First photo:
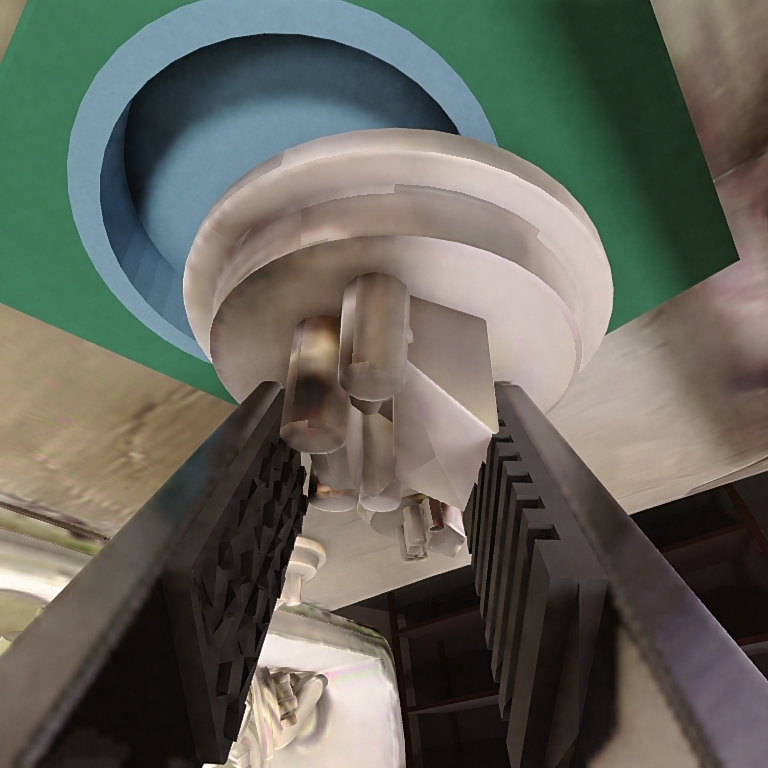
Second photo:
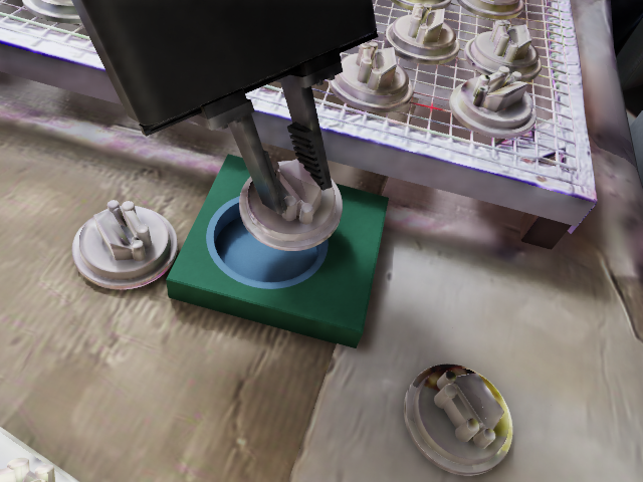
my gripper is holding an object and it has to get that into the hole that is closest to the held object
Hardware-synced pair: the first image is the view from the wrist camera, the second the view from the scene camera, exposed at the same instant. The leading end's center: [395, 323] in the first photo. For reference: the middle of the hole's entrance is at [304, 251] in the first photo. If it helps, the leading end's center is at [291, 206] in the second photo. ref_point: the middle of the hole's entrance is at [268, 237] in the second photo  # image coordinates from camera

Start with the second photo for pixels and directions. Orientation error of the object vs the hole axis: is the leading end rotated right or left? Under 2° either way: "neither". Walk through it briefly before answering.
Leading end at [291, 206]
20 mm back along its center line: [292, 189]
If it were straight, that would be at [294, 185]
The difference has a component of 1.8 px left
At about 1.6 px/mm, that's 1.8 / 1.6 = 1.1 mm
Its tail end leans asin(1.1 / 20) = 3° that way, so its leading end points right
=> Right

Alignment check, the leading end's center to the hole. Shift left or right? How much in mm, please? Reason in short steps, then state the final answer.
Leading end at [291, 206], hole at [268, 237]
Gap along the axis ≈ 23.4 mm
Pushed straight in, it lands at [287, 228]
Its miss has a component of 17.3 px right
Scale that way ≈ 1.46 px/mm
Offset = 17.3 / 1.46 = 11.8 mm
=> Left, 11.8 mm

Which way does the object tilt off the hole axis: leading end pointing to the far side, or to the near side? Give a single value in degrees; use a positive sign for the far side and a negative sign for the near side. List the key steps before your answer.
Leading end at [291, 206]
20 mm back along its center line: [292, 189]
If it were straight, that would be at [294, 185]
The difference has a component of 3.7 px to the near side
At about 1.16 px/mm, that's 3.7 / 1.16 = 3.2 mm
Its tail end leans asin(3.2 / 20) = 9° that way, so its leading end points to the far side
=> +9

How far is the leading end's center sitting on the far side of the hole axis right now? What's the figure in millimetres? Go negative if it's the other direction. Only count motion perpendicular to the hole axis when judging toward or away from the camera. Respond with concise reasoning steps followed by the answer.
The second photo: leading end at [291, 206], hole at [268, 237]
The first photo: leading end at [395, 323], hole at [304, 251]
Let g be the gap along the axis, d the offset away from the second photo's camera, and s the offset to the right in the second photo
s ≈ 11.8 mm
In the second photo it looks 22.2 mm out along the axis: 0.61 g + 0.79 d - 0.02 s = 22.2
In the first photo it looks 11.3 mm out along the axis: 0.57 g - 0.7 d + 0.43 s = 11.3
Solving: g = 23.5 mm, d = 10.2 mm
=> +10.2
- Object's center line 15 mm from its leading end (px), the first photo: [392, 397]
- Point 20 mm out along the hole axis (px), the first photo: [304, 319]
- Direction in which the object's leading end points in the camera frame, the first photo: [0.04, -0.83, 0.56]
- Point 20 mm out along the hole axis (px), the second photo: [270, 218]
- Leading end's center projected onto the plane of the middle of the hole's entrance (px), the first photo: [381, 244]
